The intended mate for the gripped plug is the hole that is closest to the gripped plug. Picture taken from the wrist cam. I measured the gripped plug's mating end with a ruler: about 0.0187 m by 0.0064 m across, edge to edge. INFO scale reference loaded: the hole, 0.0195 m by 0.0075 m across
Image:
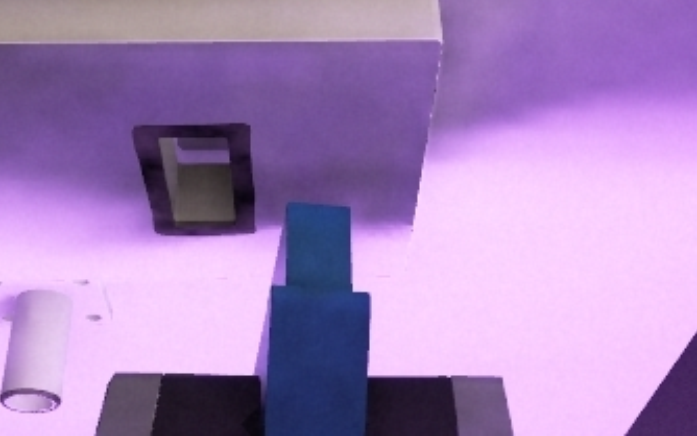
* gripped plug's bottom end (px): (306, 257)
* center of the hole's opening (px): (199, 184)
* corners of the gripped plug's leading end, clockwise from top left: (287, 201), (350, 207), (323, 307), (266, 303)
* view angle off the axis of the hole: 60°
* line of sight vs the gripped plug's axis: 56°
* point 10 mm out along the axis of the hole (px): (194, 268)
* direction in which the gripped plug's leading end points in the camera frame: [0.00, -0.69, 0.73]
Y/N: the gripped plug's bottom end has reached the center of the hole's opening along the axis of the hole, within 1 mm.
no
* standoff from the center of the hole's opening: 8.9 mm
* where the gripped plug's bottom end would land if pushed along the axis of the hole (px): (305, 184)
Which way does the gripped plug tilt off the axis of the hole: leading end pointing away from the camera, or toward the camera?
away
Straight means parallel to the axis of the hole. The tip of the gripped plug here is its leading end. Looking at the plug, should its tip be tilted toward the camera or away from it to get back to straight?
toward
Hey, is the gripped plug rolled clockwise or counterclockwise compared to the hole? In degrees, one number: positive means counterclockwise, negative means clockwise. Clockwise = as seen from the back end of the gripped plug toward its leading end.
-8
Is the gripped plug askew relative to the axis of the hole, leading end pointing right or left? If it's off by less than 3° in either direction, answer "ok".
ok
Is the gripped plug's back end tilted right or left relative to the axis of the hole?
left
